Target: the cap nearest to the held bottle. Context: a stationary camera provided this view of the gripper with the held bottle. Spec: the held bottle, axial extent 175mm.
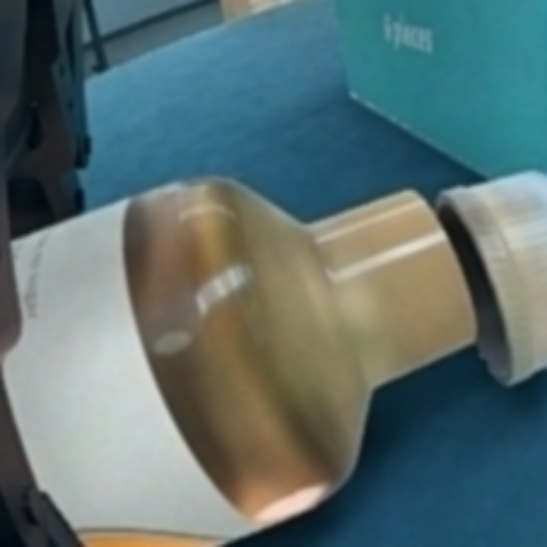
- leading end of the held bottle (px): [436, 268]
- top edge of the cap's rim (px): [440, 203]
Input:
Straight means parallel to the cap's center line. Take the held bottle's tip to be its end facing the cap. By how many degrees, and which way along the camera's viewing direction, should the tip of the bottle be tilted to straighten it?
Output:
4° toward the camera
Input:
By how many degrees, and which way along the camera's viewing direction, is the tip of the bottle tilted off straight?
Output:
4° away from the camera
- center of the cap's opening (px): [469, 290]
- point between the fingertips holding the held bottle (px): [71, 471]
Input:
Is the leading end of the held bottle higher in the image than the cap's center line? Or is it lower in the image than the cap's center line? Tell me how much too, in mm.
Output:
higher, 7 mm
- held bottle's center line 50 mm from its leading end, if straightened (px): [206, 338]
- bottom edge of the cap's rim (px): [500, 376]
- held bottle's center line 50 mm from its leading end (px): [209, 357]
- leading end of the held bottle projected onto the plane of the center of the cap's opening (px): [456, 261]
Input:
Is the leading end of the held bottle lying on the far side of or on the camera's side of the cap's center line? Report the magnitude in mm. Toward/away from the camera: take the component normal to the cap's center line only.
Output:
Can't tell exactly from this view: probably between 0 mm and 10 mm to the far side. A closer look or another angle would help.
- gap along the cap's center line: 5 mm
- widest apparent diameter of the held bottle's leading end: 165 px
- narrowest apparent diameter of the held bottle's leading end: 40 px
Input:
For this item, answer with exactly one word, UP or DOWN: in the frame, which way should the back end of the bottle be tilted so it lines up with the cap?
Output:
UP
